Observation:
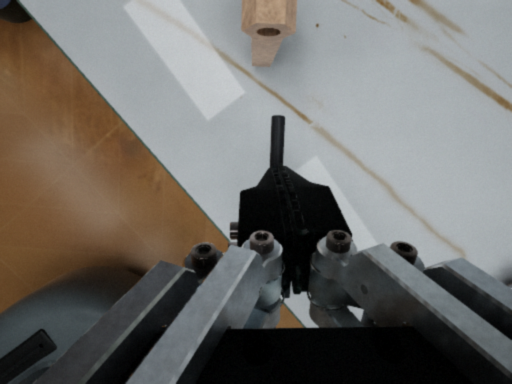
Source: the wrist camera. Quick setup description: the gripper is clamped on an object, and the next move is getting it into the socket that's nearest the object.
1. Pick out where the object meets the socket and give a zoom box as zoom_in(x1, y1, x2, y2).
zoom_in(160, 0, 360, 200)
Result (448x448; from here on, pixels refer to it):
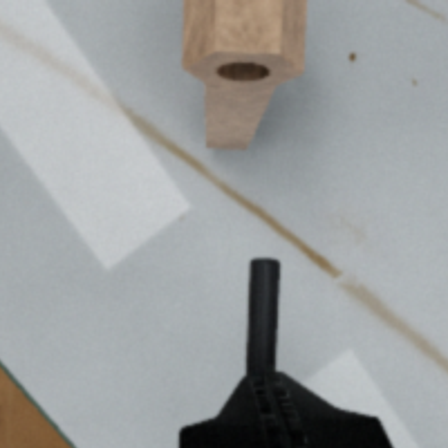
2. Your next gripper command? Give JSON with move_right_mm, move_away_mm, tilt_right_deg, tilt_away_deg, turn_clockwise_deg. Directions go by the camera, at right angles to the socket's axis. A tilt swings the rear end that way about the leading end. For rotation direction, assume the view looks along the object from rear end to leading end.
{"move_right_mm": -5.1, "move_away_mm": -1.4, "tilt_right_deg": 0, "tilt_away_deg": -1, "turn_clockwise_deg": 0}
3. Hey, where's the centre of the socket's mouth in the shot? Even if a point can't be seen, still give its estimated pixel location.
[243, 72]
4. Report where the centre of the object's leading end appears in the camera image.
[265, 258]
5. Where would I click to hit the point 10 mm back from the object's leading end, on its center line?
[262, 313]
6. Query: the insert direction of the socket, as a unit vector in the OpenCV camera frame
[0.03, -0.98, -0.17]
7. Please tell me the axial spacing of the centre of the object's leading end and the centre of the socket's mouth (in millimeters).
32
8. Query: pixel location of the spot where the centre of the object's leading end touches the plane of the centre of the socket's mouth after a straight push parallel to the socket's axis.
[272, 75]
